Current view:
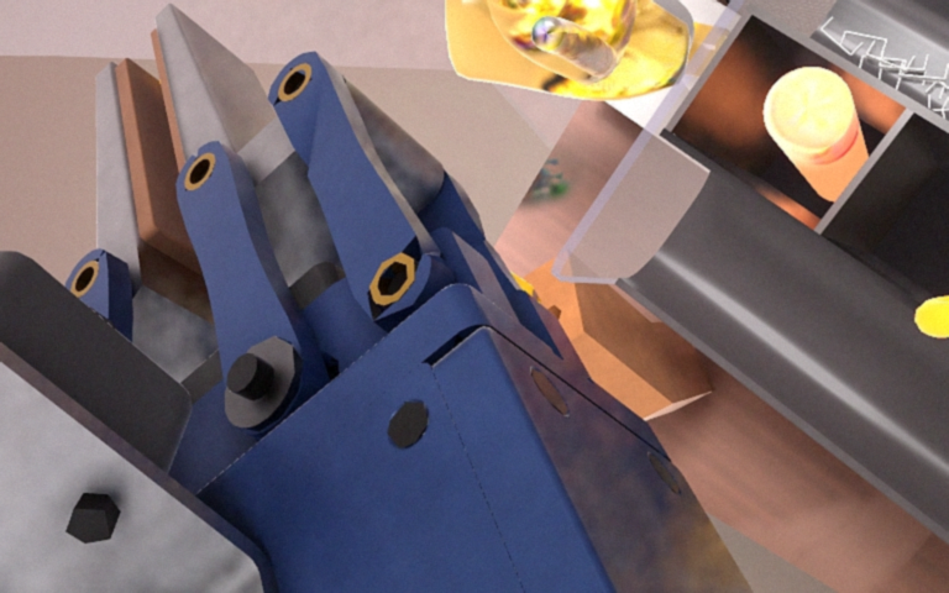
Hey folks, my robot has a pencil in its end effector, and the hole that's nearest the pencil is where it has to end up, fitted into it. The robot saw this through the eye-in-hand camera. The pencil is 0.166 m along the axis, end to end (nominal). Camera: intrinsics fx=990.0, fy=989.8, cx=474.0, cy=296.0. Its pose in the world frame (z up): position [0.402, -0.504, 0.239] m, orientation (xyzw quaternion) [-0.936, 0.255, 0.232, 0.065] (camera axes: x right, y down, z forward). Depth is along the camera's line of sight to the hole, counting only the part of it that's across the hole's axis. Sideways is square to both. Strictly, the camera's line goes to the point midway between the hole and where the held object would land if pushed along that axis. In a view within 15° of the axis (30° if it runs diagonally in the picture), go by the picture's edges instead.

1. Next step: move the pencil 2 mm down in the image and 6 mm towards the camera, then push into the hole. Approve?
No. Tilt the pencil's tail end 4° up in the image and 21° away from the camera, pivoting on its leading end. Then make that move, and guide it straight in.
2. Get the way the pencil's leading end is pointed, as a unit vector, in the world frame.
[-0.11, -0.24, -0.97]
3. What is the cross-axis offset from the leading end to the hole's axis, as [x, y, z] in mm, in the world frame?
[1.0, -4.9, 3.4]
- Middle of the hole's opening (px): [550, 317]
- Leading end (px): [539, 301]
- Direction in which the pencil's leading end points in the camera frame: [0.48, 0.26, 0.84]
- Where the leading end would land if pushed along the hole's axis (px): [544, 306]
